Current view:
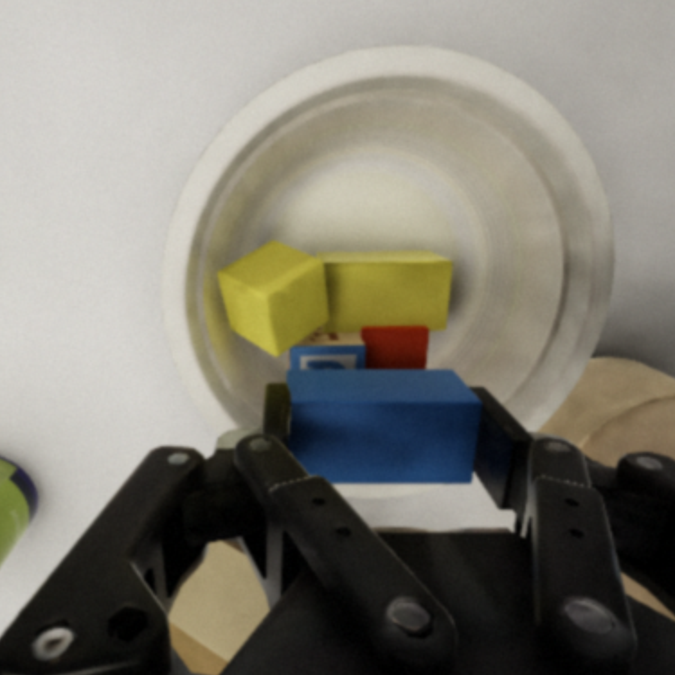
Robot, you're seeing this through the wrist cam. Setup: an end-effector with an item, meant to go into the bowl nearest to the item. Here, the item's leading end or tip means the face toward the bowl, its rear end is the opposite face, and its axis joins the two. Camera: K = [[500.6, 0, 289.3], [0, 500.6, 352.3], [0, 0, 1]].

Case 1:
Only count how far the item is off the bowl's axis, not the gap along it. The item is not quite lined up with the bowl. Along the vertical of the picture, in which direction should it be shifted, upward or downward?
Upward
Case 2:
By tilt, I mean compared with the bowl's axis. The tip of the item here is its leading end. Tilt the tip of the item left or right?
Left
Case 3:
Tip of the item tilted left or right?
Right
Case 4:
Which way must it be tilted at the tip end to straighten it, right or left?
left
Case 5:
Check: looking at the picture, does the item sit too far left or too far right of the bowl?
Too far left
